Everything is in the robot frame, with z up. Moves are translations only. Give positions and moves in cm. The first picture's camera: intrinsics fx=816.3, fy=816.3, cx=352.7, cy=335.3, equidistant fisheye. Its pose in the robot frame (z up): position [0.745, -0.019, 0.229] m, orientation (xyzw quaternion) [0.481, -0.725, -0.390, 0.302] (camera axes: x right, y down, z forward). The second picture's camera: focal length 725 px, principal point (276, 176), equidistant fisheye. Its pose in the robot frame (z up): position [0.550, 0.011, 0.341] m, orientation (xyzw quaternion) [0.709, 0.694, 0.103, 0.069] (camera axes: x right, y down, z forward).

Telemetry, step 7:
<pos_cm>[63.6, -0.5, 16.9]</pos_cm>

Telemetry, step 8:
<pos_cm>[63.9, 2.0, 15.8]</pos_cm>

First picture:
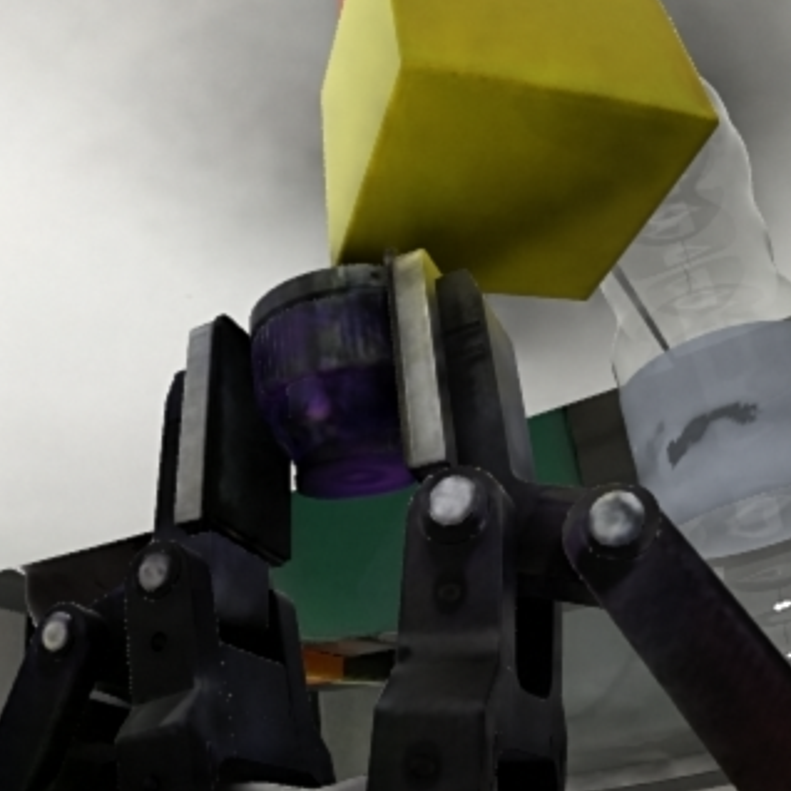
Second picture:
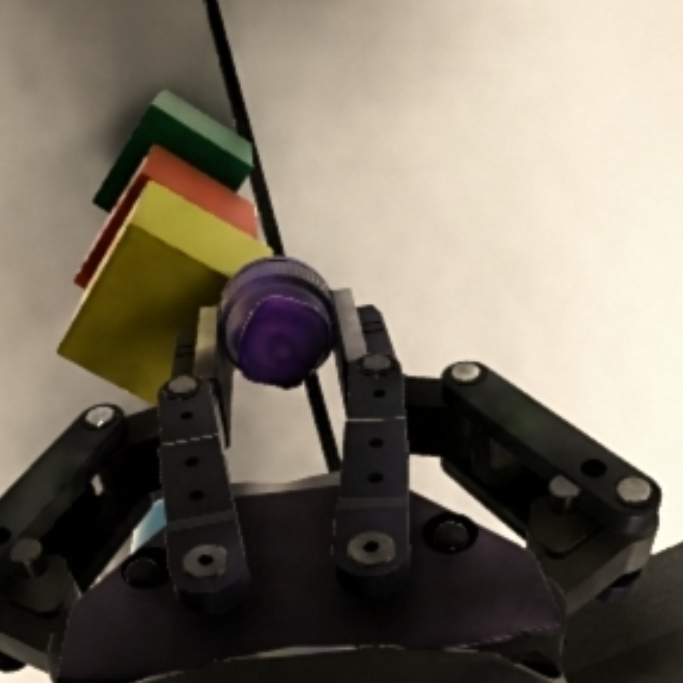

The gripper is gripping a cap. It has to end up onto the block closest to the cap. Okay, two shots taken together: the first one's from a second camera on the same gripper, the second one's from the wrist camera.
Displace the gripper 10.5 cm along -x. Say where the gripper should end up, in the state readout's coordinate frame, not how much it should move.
[53.4, 2.0, 15.8]
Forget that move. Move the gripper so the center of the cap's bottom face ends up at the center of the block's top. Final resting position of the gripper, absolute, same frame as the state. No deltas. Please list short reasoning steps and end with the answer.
Now at [63.9, 2.0, 15.8]
Move by [0.9, -3.3, -0.6]
x: 63.9 + 0.9 = 64.8
y: 2.0 - 3.3 = -1.3
z: 15.8 - 0.6 = 15.2
Answer: [64.8, -1.3, 15.2]
